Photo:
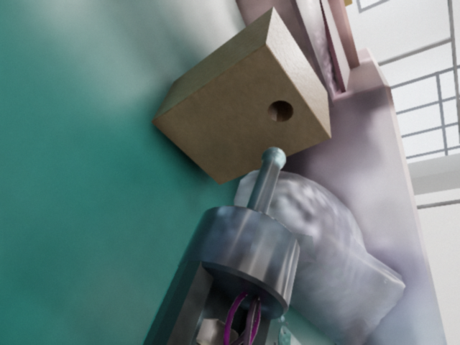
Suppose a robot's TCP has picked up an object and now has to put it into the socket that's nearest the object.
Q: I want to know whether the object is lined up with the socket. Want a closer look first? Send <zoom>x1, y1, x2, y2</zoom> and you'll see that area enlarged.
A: <zoom>180, 60, 360, 240</zoom>
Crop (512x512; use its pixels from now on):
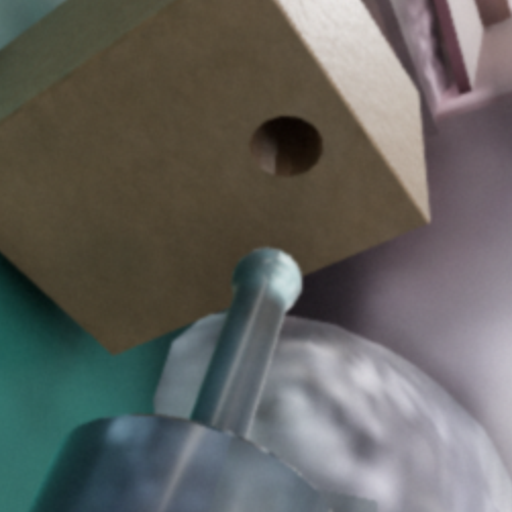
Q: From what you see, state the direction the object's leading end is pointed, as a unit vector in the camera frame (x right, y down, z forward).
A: [0.32, -0.72, 0.62]
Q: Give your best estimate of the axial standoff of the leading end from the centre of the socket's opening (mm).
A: 20.9
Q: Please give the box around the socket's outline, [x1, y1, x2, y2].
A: [250, 116, 322, 176]
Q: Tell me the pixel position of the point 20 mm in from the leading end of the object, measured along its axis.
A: (229, 394)
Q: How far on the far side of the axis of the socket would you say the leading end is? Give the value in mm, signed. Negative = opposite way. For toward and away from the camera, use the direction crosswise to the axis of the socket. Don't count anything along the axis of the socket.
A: 0.9
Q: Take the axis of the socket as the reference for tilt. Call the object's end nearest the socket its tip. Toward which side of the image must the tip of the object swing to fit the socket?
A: Left
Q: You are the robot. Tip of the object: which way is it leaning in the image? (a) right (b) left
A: a
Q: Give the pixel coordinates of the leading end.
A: (273, 259)
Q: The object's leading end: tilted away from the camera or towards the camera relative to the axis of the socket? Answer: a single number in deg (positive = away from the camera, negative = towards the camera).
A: -2
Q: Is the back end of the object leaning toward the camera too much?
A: No
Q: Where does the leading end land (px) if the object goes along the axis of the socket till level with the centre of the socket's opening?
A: (284, 152)
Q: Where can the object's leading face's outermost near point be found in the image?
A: (275, 239)
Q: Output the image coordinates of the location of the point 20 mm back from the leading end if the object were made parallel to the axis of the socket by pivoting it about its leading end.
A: (260, 395)
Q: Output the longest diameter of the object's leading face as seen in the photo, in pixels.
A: 55
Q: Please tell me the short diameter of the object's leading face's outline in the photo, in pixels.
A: 39
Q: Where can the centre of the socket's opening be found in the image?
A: (286, 147)
